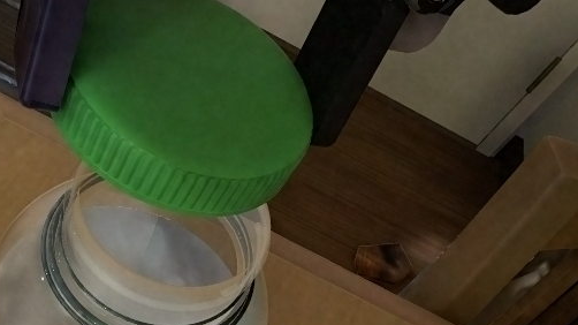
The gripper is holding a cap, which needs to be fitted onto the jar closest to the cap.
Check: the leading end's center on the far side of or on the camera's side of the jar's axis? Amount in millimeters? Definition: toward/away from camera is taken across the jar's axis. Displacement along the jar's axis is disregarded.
Far side, 14 mm
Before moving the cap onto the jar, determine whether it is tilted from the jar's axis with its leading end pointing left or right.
Left
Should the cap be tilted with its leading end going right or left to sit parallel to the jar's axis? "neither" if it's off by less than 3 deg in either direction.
Right
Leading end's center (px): (178, 108)
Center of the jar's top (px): (177, 202)
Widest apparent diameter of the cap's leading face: 268 px
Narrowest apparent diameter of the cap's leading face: 174 px
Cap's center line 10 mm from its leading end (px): (194, 76)
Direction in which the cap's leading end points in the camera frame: [-0.43, 0.53, 0.74]
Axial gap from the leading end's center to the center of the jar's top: 15 mm
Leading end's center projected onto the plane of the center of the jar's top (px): (162, 150)
